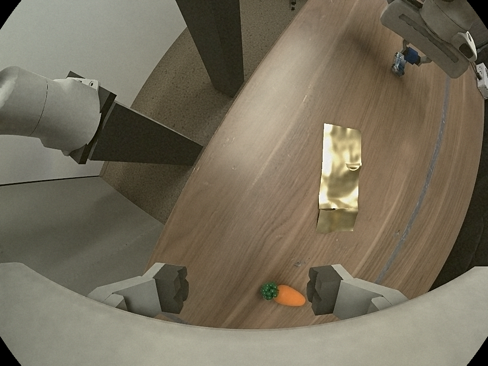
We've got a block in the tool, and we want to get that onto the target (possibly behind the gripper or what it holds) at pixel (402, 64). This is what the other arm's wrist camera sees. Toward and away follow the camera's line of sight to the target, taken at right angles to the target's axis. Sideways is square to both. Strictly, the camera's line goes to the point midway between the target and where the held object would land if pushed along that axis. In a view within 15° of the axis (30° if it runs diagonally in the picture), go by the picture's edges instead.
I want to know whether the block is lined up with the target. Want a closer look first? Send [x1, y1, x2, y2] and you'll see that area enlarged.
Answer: [350, 20, 450, 120]
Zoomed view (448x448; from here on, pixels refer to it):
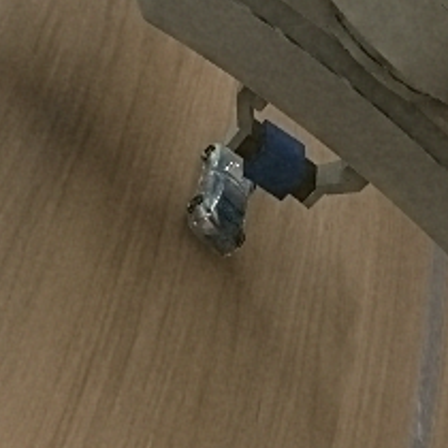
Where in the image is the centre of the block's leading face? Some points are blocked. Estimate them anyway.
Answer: (262, 173)
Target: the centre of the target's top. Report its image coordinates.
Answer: (235, 197)
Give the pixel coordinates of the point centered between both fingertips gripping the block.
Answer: (266, 171)
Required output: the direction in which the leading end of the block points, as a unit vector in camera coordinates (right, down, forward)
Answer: [0.15, 0.04, 0.99]
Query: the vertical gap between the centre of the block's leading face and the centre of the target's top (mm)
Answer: 25.9
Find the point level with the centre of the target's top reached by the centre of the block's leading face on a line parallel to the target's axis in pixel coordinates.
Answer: (233, 192)
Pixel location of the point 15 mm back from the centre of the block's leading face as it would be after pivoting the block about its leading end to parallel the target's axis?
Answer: (280, 161)
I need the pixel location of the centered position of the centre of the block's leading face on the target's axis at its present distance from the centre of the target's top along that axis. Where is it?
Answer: (264, 177)
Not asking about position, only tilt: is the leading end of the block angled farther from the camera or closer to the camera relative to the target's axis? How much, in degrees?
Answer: 3 deg farther
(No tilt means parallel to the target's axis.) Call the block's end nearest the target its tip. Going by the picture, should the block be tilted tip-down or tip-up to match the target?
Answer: tip-up
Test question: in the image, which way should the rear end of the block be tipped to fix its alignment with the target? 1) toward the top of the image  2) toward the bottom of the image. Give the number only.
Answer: 2
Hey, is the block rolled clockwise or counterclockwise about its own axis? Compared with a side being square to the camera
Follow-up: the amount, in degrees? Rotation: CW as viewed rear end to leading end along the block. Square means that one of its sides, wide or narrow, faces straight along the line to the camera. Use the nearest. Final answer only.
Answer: 24 deg counterclockwise
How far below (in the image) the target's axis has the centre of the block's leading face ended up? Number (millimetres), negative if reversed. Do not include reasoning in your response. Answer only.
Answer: -2.6
